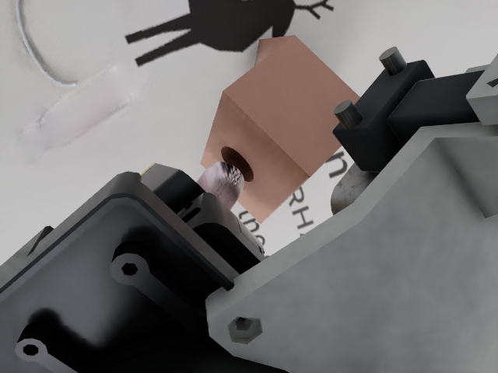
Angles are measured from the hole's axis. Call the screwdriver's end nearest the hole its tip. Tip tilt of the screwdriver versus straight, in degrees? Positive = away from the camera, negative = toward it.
+11°
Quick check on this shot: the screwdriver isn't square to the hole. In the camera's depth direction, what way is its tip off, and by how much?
Away from the camera, 11°
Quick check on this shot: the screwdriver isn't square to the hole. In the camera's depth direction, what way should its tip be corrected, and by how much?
Toward the camera, 11°
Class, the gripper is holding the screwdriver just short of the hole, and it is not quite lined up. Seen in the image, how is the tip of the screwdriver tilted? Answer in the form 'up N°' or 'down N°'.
up 11°
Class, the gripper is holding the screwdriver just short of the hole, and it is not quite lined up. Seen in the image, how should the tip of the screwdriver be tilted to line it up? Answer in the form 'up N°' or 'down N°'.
down 11°
